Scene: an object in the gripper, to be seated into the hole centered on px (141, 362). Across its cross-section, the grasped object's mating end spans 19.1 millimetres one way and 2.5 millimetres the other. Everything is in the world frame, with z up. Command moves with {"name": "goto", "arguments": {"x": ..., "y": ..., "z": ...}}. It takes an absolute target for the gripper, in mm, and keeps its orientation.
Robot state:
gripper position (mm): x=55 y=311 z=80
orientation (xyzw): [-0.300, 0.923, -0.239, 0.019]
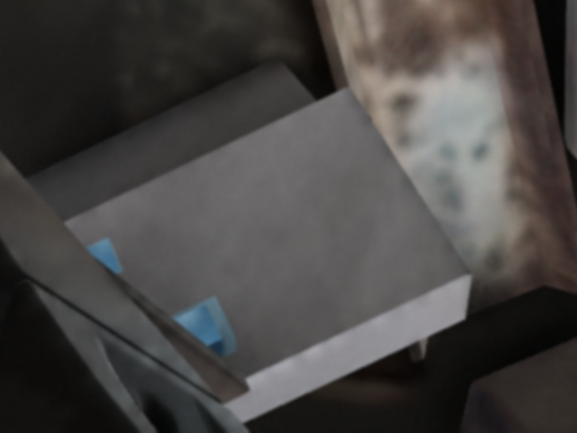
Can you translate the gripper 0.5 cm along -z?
{"name": "goto", "arguments": {"x": 55, "y": 311, "z": 75}}
